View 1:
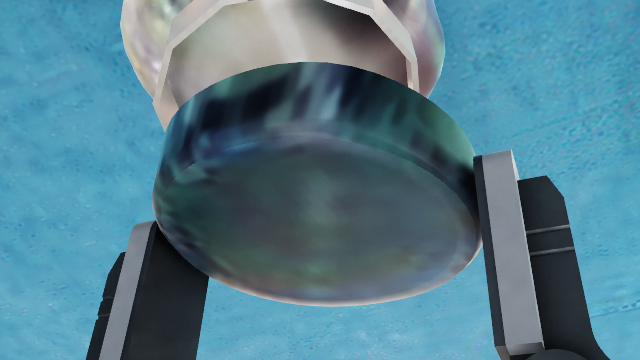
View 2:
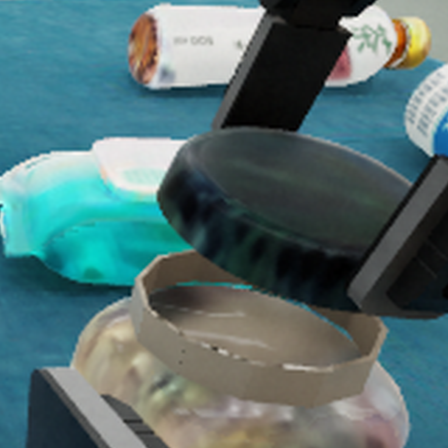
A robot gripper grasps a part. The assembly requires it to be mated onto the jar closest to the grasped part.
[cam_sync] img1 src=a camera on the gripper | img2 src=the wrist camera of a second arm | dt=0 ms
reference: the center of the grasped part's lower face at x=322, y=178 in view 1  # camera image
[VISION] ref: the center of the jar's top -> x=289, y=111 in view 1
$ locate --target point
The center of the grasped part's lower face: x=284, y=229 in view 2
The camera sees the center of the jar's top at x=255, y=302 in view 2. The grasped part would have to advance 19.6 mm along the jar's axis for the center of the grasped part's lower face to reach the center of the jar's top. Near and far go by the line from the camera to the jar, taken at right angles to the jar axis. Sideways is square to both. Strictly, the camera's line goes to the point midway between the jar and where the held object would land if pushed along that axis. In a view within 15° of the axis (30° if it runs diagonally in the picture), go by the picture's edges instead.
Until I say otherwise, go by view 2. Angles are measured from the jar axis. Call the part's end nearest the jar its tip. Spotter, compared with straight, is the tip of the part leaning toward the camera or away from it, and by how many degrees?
Away from the camera, 2°

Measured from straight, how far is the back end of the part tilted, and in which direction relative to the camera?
2°, toward the camera

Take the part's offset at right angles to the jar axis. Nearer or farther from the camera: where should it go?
nearer

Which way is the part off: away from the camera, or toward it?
away
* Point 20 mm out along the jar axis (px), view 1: x=290, y=170
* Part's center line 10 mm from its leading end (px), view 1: x=320, y=218
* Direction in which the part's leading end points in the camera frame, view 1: [0.04, -0.81, 0.58]
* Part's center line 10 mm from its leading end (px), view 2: x=303, y=199
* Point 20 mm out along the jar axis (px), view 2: x=275, y=238
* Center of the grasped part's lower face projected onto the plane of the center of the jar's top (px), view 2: x=265, y=292
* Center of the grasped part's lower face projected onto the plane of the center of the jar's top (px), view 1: x=318, y=120

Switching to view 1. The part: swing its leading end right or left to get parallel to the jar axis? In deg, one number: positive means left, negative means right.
5

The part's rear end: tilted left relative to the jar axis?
Yes
